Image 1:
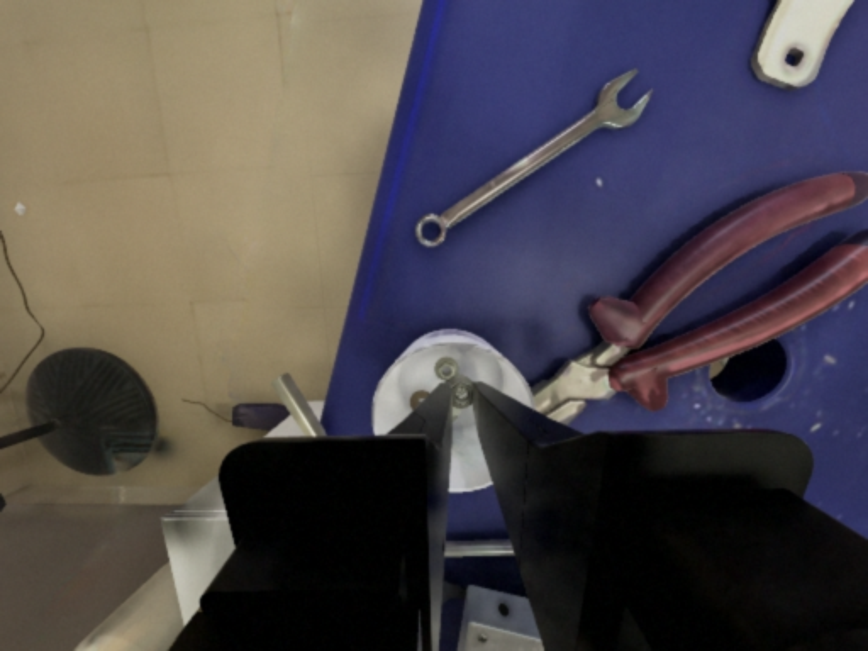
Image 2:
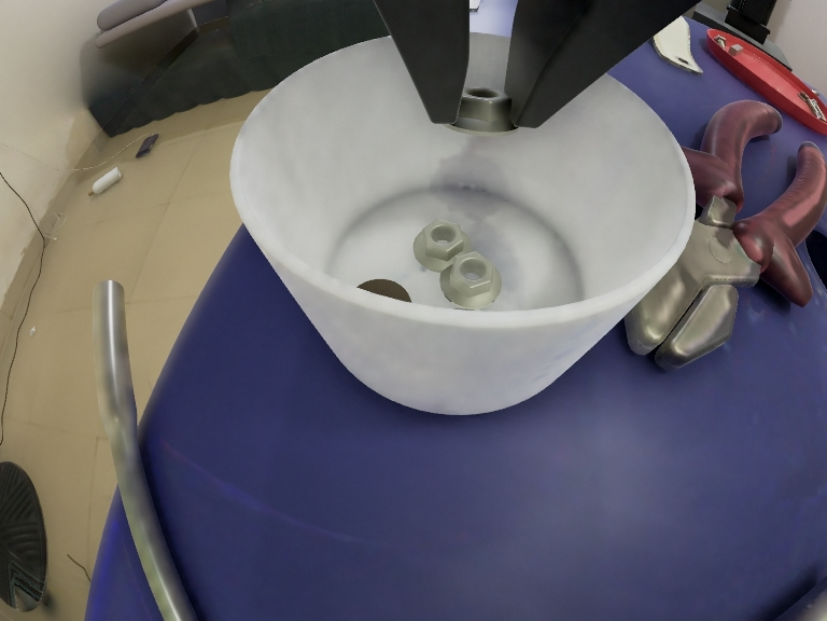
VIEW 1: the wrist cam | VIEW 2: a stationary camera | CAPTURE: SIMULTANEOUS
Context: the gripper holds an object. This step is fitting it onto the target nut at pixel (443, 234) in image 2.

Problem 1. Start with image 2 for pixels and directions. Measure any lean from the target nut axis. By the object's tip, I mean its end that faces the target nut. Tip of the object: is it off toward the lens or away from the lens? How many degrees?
Toward the lens, 14°
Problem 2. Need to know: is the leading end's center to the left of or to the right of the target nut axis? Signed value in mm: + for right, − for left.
5.6
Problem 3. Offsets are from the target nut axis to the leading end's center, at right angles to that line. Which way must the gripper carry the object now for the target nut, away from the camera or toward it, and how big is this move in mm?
Toward the camera, 1.9 mm.
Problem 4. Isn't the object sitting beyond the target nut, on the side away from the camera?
Yes
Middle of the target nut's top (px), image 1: (446, 371)
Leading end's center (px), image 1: (460, 391)
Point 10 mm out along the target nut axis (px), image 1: (446, 378)
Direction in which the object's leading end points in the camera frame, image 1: [0.01, 0.09, 1.00]
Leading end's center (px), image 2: (479, 121)
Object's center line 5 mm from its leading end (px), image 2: (482, 94)
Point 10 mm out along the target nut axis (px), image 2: (444, 203)
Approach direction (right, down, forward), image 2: [0.04, 0.47, 0.88]
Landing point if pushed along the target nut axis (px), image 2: (468, 229)
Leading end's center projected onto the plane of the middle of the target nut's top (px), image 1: (457, 369)
